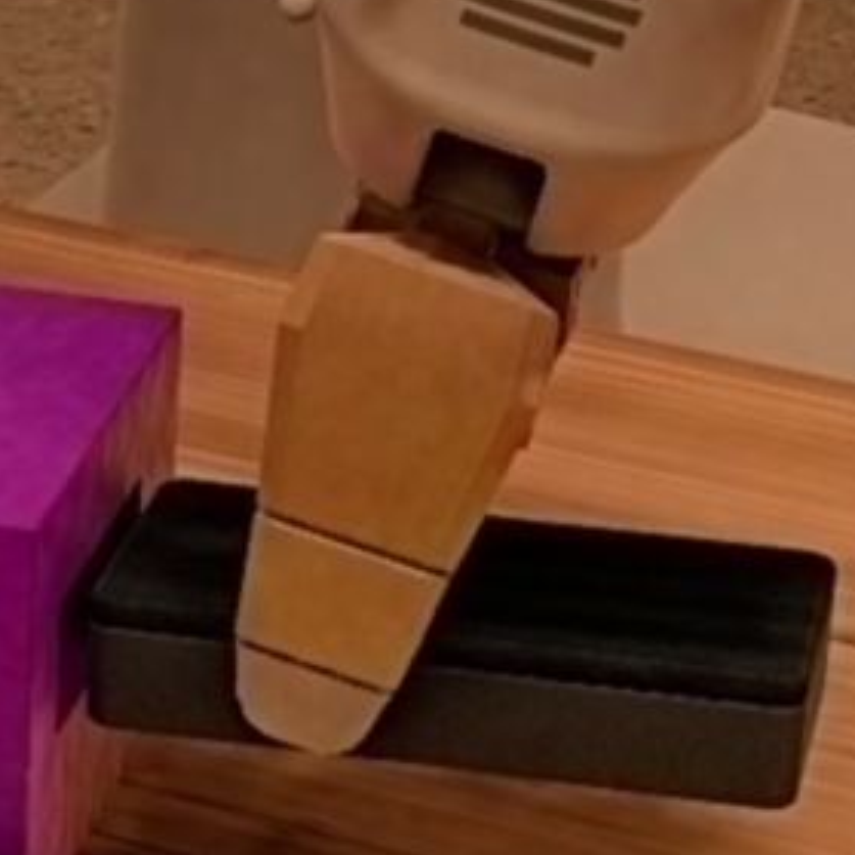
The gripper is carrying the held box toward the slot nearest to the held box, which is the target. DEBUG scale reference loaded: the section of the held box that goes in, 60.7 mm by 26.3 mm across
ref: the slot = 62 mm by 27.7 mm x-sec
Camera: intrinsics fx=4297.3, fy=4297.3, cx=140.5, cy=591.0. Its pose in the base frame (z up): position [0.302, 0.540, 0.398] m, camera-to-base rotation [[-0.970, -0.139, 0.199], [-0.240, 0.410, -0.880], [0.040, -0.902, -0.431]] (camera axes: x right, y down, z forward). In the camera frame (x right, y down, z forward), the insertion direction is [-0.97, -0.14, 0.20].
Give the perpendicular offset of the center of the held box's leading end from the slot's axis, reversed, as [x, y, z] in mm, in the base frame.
[0.0, -2.3, -3.1]
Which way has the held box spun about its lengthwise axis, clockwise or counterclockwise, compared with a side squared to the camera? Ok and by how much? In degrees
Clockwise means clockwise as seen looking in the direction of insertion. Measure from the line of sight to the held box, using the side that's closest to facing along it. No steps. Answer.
24° counterclockwise
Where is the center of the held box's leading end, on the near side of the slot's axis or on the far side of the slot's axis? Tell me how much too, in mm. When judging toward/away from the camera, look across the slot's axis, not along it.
Unclear from this view: somewhere between 13 mm to the near side and 1 mm to the near side. A closer look or another angle would help.
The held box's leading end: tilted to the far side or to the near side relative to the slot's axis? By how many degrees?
0°
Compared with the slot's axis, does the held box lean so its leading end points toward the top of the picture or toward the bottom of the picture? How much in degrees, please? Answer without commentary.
1° down
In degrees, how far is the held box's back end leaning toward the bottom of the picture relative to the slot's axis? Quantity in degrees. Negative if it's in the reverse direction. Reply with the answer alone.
-1
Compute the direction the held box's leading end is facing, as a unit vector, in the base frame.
[1.00, 0.01, -0.02]
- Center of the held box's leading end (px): (121, 596)
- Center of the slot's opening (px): (99, 603)
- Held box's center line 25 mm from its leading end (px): (251, 612)
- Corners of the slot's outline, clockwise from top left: (142, 473), (136, 602), (55, 739), (60, 603)
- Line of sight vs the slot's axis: 78°
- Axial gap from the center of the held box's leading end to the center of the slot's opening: 5 mm
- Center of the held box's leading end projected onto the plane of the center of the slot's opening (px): (97, 593)
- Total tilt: 1°
